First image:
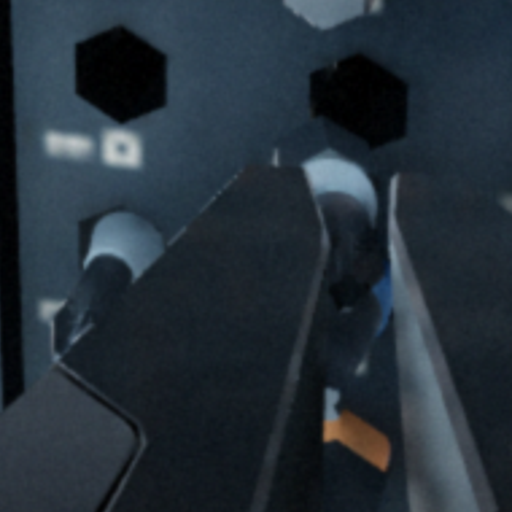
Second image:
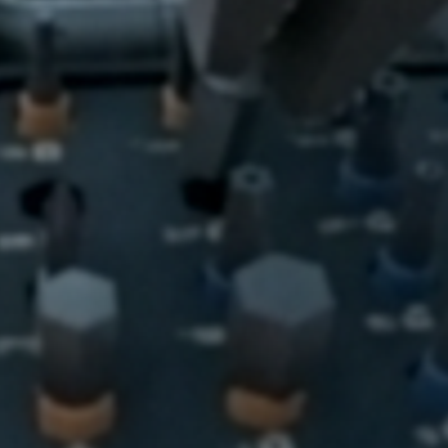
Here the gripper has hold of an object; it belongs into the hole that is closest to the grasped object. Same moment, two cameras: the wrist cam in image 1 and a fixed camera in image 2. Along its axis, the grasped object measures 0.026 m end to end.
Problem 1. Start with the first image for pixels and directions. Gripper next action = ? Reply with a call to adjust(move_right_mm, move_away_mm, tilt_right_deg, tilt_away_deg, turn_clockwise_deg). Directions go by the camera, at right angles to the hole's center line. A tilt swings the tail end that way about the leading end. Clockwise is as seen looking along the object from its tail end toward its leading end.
adjust(0.9, -2.7, -9, 17, 0)
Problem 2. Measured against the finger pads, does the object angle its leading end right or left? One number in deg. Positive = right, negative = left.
-1
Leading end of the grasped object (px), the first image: [319, 164]
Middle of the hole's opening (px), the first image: [358, 104]
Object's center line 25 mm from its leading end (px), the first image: [347, 287]
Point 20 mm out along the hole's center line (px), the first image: [300, 245]
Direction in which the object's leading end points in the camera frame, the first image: [0.01, -0.11, 0.99]
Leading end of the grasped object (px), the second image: [205, 168]
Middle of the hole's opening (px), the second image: [213, 193]
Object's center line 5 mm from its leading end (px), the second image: [218, 126]
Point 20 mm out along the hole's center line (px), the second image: [228, 42]
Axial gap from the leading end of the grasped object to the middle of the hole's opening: 5.4 mm
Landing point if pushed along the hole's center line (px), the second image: [201, 207]
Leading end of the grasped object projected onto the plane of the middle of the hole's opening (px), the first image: [334, 129]
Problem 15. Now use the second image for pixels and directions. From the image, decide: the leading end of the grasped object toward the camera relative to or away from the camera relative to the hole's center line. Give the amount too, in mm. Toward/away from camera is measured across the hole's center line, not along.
Toward, 2.6 mm
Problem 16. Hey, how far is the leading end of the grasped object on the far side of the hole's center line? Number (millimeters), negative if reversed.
-2.6
